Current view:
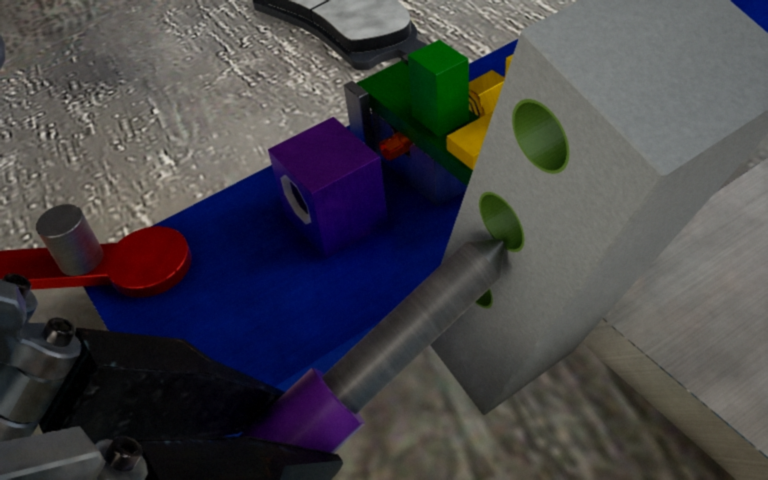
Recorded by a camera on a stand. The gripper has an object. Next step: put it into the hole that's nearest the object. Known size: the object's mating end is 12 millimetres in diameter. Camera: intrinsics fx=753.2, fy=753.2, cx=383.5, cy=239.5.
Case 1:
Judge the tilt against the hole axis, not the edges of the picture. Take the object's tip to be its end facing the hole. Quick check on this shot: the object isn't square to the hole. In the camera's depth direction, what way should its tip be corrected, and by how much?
Away from the camera, 17°

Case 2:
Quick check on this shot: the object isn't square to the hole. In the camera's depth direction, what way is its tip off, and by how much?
Toward the camera, 17°

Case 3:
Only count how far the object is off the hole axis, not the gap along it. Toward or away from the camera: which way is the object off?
Away from the camera

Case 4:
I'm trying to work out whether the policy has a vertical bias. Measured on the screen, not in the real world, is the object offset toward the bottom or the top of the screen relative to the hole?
Bottom

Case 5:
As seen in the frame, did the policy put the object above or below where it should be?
Below

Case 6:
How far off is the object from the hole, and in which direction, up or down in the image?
4 mm down

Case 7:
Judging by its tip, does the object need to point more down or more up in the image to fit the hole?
down

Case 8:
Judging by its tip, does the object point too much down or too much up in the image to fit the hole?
up
